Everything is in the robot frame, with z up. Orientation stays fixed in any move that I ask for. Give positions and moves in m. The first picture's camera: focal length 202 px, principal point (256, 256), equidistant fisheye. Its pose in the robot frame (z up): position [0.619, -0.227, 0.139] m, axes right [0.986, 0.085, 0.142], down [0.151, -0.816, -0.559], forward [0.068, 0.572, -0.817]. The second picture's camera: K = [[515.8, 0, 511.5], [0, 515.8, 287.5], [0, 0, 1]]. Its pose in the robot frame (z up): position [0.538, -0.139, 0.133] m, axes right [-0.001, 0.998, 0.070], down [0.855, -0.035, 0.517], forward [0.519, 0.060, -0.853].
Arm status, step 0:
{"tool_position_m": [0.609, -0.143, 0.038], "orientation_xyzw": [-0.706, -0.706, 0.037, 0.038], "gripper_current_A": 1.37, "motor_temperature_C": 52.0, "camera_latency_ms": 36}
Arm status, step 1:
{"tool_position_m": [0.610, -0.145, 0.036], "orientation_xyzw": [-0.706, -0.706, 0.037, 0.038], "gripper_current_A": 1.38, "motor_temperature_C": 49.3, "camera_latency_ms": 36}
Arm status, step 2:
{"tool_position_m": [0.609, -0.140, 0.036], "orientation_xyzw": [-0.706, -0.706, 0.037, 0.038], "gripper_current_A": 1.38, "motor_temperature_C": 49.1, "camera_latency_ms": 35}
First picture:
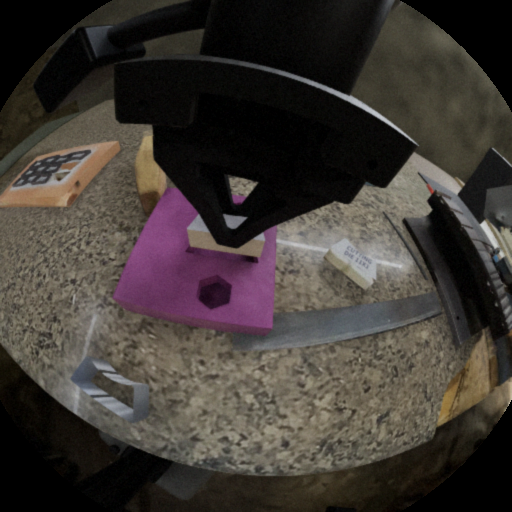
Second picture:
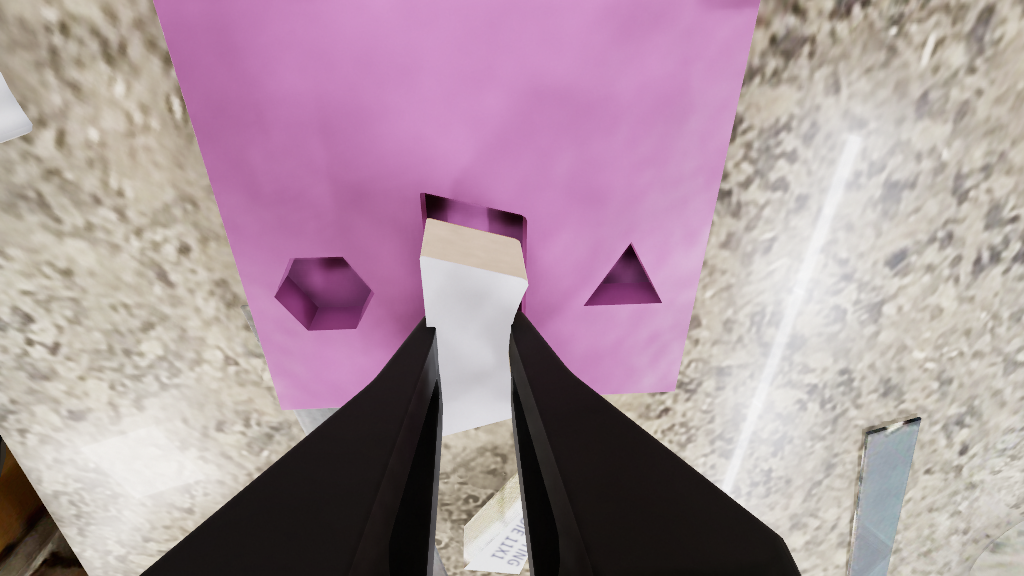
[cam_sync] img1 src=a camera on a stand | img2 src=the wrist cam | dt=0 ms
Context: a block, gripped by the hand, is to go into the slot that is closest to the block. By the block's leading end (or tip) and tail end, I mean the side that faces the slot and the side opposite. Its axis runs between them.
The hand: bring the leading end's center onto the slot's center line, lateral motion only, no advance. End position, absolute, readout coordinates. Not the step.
[0.607, -0.140, 0.036]
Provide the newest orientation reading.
[-0.706, -0.706, 0.037, 0.038]
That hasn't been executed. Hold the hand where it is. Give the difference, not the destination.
[0.000, 0.000, 0.000]
